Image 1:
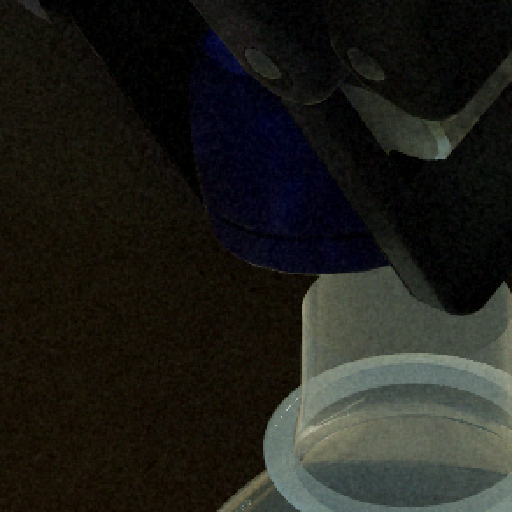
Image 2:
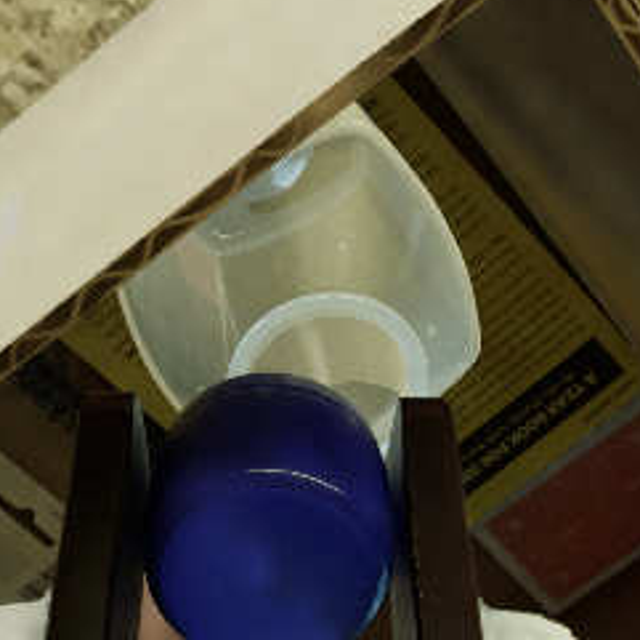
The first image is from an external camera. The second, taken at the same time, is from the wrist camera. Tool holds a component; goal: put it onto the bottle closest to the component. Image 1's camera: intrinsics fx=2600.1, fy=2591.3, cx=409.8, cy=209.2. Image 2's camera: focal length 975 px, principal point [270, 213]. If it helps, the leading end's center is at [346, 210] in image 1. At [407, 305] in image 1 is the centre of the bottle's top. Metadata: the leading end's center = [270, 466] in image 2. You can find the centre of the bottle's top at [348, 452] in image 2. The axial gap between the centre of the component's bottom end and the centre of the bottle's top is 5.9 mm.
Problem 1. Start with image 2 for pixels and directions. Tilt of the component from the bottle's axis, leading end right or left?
right

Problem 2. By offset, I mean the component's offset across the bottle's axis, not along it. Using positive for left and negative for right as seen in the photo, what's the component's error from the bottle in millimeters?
+11.1 mm

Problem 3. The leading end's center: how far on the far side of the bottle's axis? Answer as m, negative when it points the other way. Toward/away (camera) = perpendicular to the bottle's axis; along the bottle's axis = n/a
-0.0052
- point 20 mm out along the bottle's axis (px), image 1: [404, 148]
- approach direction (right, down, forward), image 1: [0.02, 0.85, 0.53]
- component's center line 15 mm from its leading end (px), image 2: [269, 538]
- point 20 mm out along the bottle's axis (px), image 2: [376, 543]
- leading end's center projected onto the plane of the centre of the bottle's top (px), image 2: [265, 441]
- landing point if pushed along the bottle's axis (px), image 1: [347, 255]

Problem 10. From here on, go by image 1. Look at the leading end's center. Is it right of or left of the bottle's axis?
left
